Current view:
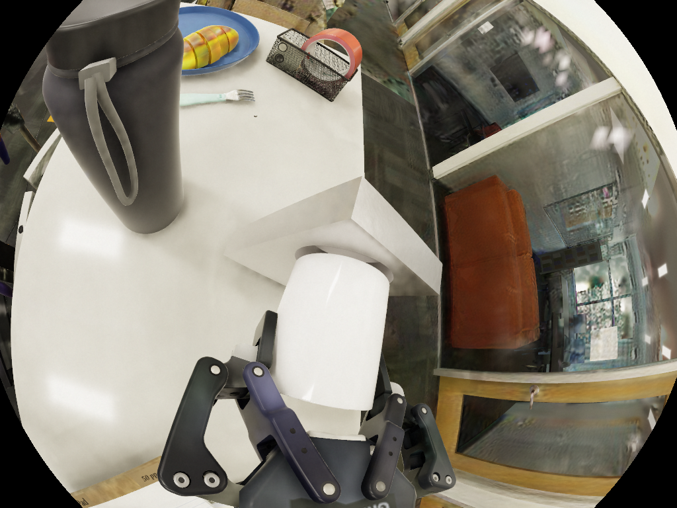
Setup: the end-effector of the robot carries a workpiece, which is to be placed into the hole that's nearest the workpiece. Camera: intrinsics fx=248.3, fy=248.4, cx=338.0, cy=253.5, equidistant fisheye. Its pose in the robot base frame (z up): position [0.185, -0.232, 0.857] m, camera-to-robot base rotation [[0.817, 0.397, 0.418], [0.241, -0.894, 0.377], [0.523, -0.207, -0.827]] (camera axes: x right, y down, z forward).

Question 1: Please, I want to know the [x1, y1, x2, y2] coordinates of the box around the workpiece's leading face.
[295, 252, 389, 296]
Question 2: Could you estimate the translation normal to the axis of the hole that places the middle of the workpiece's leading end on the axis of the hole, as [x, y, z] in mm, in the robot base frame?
[1.2, 0.0, -2.8]
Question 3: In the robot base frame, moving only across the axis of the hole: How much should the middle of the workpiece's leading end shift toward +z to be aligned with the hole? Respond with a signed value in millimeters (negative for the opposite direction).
-2.8
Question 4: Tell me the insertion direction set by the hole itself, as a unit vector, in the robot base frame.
[0.00, 1.00, 0.00]
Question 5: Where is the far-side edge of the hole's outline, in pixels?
[339, 282]
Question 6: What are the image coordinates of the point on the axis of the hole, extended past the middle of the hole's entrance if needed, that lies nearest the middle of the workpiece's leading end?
[340, 278]
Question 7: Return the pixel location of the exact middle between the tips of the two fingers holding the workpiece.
[321, 331]
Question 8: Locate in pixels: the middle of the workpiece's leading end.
[341, 277]
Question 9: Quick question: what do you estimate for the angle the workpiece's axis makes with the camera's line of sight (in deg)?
67
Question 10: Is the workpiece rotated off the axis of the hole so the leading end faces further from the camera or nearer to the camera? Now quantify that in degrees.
6° further
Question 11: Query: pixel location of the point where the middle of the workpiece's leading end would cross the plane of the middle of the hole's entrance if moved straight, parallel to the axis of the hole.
[344, 268]
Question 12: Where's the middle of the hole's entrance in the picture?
[343, 269]
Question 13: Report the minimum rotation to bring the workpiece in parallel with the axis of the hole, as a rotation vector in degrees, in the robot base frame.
[5, 0, 2]
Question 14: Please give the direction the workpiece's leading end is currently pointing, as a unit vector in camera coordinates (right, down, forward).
[0.23, -0.86, 0.46]
